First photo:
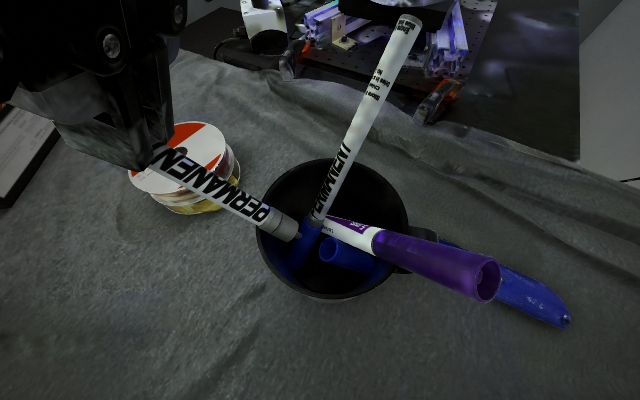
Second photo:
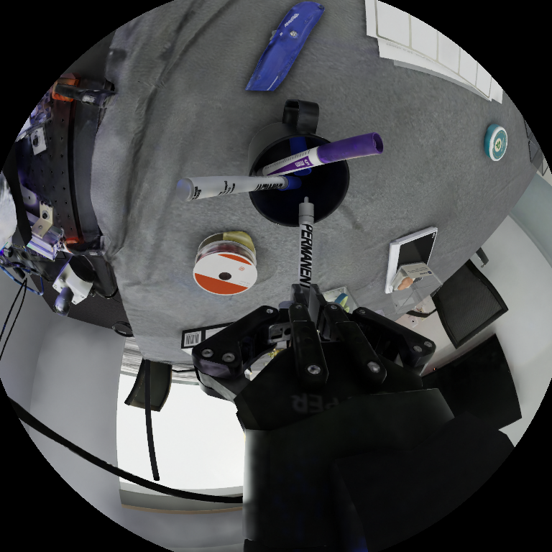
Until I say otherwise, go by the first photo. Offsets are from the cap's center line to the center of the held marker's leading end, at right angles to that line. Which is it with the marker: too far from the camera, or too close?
Too close to the camera, 1.4 mm.
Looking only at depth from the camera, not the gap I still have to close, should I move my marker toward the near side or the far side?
Toward the far side.
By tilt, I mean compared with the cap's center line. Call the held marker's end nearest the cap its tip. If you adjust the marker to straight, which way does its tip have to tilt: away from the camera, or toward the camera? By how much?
Away from the camera, 3.8 degrees
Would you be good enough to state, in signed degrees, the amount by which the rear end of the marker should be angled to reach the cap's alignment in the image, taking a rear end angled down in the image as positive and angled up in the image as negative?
+6.3°
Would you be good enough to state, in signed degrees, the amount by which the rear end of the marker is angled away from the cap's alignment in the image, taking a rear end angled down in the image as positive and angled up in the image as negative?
-6.3°
